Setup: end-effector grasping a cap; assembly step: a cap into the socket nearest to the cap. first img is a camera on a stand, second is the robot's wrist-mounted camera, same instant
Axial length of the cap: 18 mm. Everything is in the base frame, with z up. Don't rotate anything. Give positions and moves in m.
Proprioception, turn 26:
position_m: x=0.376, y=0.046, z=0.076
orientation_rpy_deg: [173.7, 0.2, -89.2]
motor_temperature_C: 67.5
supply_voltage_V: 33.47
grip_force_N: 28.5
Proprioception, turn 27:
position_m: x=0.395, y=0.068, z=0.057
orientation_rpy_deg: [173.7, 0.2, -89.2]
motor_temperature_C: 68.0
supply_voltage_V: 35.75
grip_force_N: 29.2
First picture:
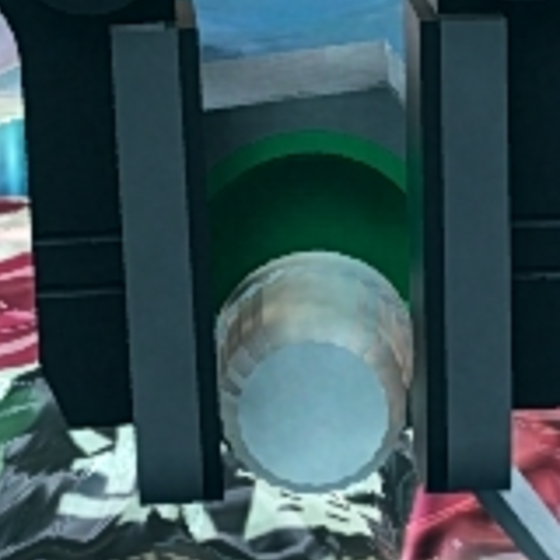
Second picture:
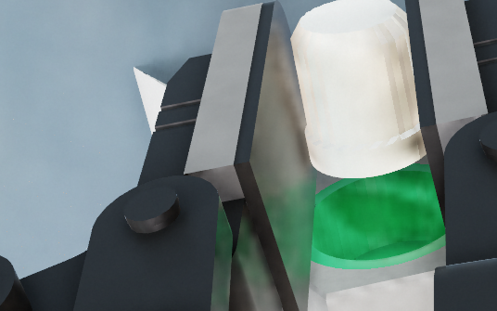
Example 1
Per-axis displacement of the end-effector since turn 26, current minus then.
x=0.019, y=0.022, z=-0.019
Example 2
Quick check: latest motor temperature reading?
68.0 C
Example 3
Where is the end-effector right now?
x=0.395, y=0.068, z=0.057
